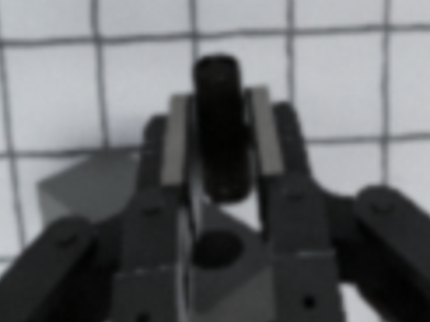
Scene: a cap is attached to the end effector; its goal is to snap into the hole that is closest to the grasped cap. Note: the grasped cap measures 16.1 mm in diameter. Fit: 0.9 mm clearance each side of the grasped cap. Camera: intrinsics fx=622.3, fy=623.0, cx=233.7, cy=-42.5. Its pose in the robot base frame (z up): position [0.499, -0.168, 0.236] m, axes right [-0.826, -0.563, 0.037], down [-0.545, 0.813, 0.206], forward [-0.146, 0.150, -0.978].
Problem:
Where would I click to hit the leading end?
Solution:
(228, 187)

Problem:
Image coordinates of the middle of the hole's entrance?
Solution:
(214, 248)

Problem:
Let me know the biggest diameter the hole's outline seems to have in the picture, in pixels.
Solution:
59

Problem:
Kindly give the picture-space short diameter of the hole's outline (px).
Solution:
39

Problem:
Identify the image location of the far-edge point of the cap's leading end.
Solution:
(226, 169)

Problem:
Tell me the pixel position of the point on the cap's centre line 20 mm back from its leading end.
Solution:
(223, 134)

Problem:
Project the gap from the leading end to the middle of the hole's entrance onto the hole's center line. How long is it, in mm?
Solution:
16 mm

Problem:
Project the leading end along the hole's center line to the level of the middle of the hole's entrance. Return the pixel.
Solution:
(232, 233)

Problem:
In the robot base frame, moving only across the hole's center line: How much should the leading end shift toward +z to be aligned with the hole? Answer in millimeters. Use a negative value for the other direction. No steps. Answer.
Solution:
7

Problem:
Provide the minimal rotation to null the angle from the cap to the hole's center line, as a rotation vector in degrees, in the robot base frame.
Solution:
[8, 6, -1]

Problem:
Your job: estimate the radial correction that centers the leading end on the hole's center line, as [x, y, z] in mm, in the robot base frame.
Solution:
[4.6, 3.7, 6.6]

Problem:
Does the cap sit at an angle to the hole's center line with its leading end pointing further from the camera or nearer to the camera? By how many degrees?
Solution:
10 degrees further

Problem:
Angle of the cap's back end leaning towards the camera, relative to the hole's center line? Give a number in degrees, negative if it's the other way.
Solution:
10

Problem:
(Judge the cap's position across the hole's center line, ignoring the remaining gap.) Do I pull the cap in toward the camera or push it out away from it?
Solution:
Pull it in toward the camera, 6 mm.

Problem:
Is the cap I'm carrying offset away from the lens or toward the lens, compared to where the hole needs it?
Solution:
It's offset away from the lens.

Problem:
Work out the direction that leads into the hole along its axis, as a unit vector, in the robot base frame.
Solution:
[-0.63, 0.78, 0.00]

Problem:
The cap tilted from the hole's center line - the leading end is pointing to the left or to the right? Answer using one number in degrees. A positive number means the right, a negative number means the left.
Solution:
1
